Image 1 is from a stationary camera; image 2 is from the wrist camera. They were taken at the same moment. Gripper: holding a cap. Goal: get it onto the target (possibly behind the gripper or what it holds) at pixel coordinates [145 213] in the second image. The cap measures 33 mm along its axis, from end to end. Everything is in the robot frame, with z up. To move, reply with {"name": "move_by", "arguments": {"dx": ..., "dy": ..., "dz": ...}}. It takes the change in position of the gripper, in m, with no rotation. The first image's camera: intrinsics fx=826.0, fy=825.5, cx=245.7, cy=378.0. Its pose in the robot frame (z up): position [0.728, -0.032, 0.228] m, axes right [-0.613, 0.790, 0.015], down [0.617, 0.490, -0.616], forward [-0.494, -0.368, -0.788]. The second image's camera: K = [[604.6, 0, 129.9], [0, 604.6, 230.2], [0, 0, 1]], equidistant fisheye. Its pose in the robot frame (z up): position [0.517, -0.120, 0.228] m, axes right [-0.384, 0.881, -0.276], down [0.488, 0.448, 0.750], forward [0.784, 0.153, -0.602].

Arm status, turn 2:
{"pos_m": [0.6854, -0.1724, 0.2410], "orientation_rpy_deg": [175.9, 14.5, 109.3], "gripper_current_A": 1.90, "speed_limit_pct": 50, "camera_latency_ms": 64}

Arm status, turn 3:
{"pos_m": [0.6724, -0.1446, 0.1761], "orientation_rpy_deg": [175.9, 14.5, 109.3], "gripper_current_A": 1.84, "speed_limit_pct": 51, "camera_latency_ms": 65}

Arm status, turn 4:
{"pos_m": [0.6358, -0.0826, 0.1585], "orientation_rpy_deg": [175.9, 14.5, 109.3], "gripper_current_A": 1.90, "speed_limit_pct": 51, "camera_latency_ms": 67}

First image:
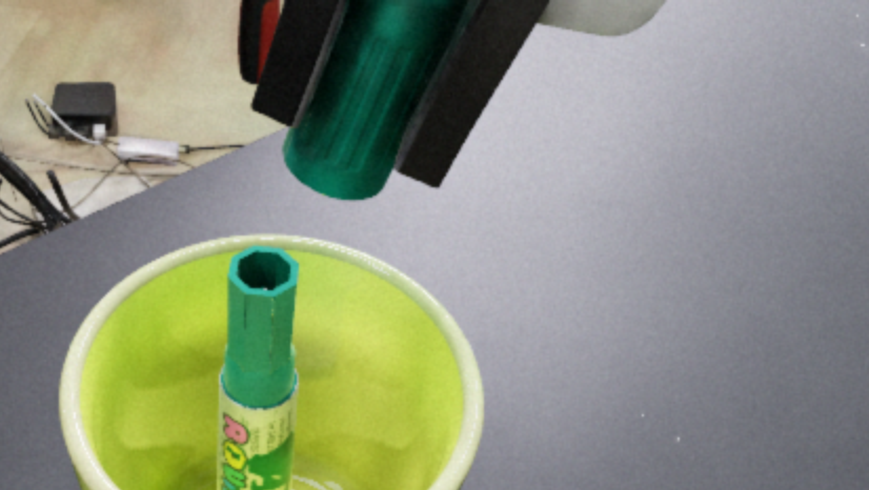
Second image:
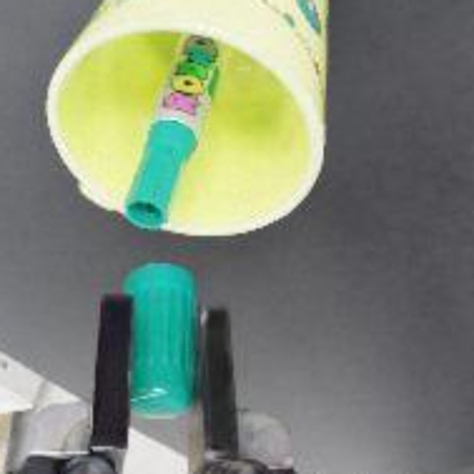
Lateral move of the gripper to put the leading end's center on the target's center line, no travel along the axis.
{"name": "move_by", "arguments": {"dx": 0.0065, "dy": -0.0079, "dz": 0.0000}}
